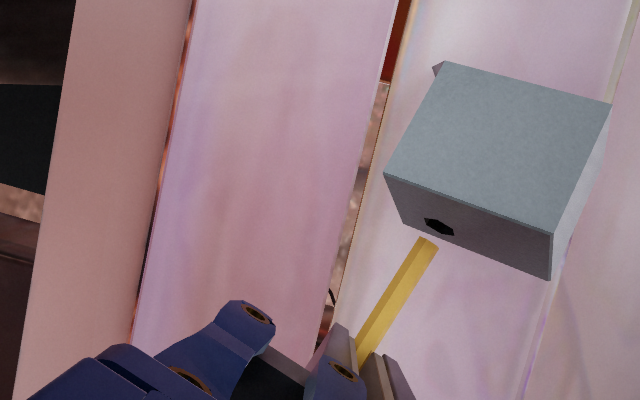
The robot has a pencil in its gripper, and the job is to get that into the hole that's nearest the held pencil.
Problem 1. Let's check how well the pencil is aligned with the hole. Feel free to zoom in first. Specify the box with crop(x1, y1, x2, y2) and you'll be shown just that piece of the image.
crop(340, 150, 530, 340)
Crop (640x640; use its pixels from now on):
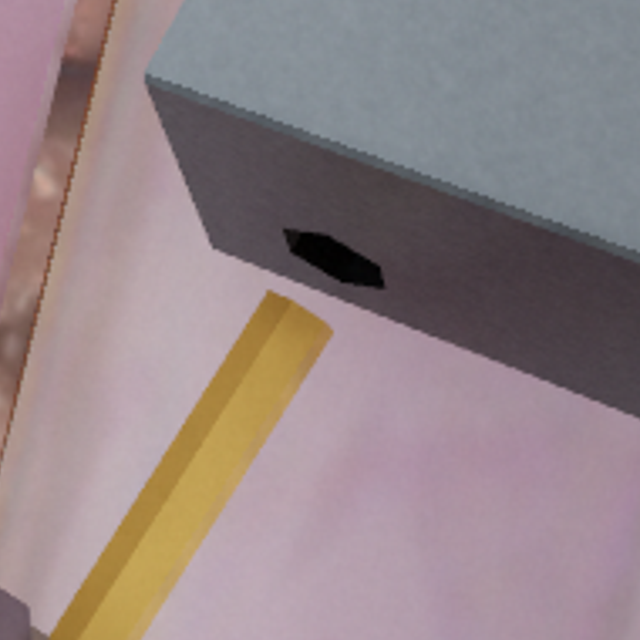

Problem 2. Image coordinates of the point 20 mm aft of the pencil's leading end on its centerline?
(169, 520)

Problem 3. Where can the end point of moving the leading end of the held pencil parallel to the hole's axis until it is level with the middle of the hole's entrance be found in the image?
(334, 247)

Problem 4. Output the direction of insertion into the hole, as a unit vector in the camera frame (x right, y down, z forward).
[0.49, -0.83, 0.28]

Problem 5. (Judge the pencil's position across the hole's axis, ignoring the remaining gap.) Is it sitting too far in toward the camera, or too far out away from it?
Too far in toward the camera

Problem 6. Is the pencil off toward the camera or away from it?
toward

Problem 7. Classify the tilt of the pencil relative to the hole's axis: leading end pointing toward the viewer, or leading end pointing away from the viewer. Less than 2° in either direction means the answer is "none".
toward

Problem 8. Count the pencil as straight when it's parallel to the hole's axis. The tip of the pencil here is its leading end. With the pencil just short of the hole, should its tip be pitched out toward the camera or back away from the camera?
Back away from the camera

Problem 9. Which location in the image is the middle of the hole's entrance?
(334, 259)

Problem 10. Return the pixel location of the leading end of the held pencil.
(301, 310)

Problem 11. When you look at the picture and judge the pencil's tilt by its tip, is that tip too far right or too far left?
The tip is too far right.
